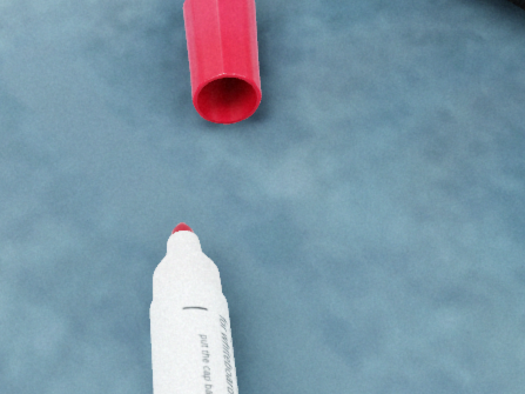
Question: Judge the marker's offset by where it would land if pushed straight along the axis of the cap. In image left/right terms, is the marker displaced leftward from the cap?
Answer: Yes
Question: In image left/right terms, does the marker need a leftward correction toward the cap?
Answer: No
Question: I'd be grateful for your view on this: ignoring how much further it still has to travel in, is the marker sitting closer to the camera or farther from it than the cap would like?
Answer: closer
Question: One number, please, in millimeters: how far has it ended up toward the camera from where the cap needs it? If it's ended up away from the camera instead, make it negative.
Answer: +4.7 mm
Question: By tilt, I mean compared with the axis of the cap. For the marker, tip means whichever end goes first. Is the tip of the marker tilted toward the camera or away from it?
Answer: away
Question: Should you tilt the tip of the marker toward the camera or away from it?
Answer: toward
